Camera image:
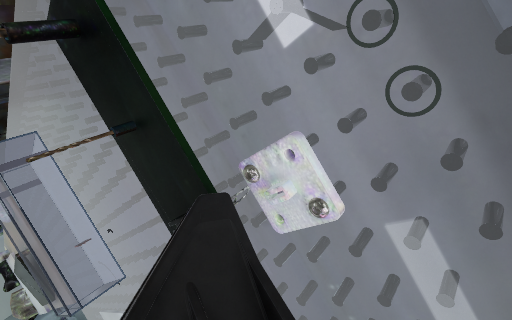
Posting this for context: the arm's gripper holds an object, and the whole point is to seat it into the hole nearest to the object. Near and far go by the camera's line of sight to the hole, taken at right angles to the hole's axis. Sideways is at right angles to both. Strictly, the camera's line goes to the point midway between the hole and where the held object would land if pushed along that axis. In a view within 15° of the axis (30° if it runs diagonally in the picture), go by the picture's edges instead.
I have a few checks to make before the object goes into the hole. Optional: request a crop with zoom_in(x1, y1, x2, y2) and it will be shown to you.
zoom_in(210, 140, 310, 240)
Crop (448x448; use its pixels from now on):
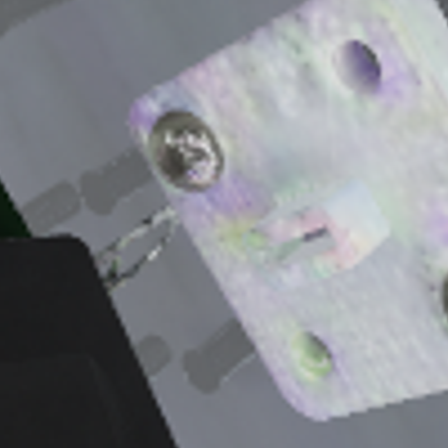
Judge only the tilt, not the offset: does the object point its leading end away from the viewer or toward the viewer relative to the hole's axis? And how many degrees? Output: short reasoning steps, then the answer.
Leading end at [174, 224]
10 mm back along its center line: [102, 274]
If it were straight, that would be at [102, 275]
The difference has a component of 0.5 px toward the viewer
At about 6.88 px/mm, that's 0.5 / 6.88 = 0.1 mm
Its back end leans asin(0.1 / 10) = 1° that way, so its leading end points away from the viewer
=> away, 1°
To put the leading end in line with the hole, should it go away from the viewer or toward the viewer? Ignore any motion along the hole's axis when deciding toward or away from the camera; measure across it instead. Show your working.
Leading end at [174, 224], hole at [296, 250]
Gap along the axis ≈ 8.9 mm
Pushed straight in, it lands at [232, 183]
Its miss has a component of 11.2 px away from the viewer
Scale that way ≈ 7.12 px/mm
Offset = 11.2 / 7.12 = 1.6 mm
=> toward
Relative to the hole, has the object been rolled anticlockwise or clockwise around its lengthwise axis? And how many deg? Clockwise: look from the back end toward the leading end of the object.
anticlockwise, 30°
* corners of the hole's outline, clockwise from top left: [257, 252], [325, 226], [337, 247], [269, 272]
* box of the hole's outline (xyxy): [257, 226, 337, 272]
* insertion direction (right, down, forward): [0.61, -0.38, 0.70]
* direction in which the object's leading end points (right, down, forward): [0.61, -0.37, 0.70]
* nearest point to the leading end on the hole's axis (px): [240, 294]
